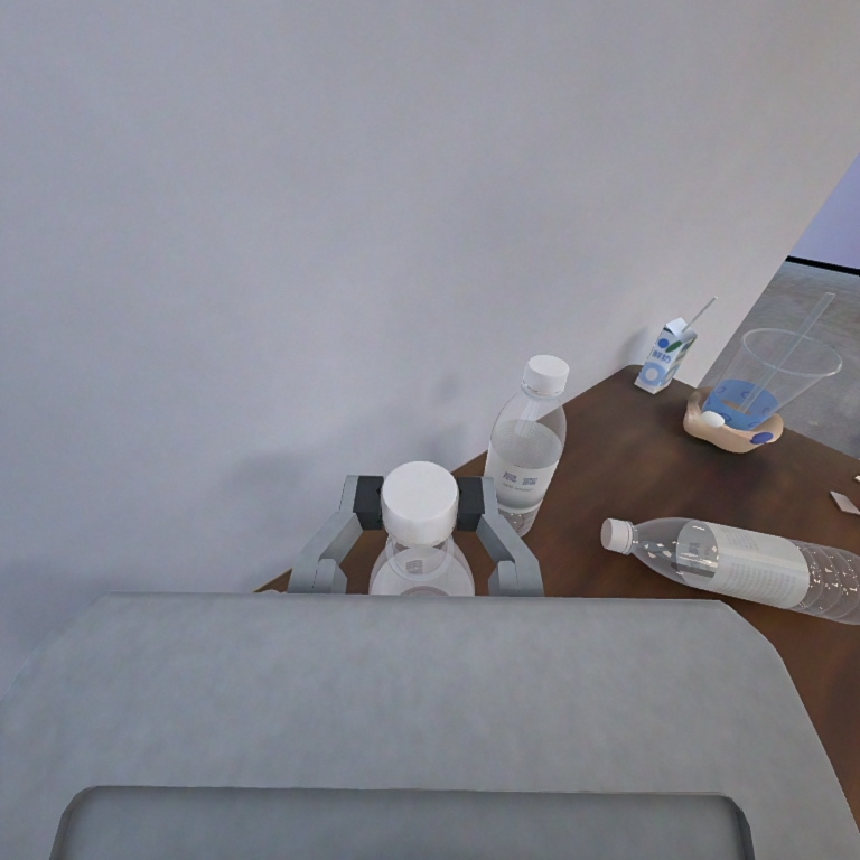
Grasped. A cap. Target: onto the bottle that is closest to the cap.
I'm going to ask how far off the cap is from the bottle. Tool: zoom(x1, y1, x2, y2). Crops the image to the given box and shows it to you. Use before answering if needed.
zoom(350, 460, 490, 600)
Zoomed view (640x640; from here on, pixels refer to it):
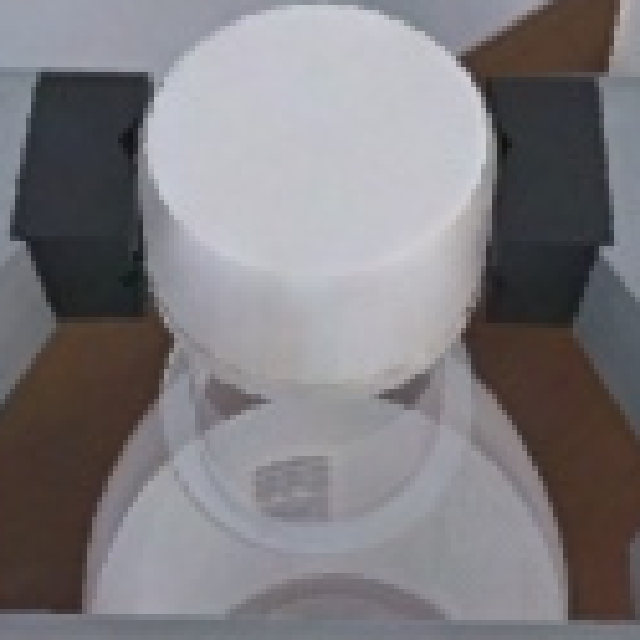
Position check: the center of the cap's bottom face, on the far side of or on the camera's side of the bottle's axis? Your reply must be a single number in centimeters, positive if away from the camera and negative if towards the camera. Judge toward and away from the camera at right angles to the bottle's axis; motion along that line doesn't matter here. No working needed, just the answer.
0.0
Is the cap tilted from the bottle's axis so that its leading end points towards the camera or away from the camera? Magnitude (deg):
2° towards
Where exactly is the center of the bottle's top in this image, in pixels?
(317, 391)
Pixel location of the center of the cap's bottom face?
(317, 250)
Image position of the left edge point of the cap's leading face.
(148, 257)
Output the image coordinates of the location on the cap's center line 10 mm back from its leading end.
(317, 185)
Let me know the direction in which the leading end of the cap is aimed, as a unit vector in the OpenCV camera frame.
[-0.02, 0.75, 0.66]
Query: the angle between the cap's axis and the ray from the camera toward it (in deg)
34
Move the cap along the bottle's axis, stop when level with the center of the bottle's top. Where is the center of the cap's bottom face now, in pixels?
(322, 390)
